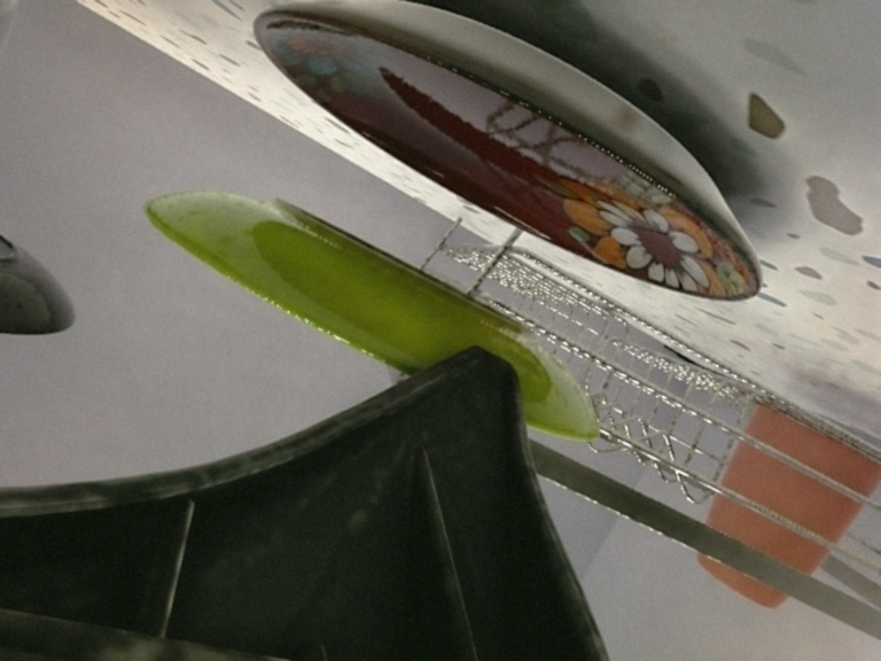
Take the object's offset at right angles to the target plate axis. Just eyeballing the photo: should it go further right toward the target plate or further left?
It should go further right.
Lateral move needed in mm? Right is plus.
12.4 mm
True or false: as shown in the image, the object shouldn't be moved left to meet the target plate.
True
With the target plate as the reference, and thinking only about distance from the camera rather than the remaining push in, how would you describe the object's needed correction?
Closer to the camera
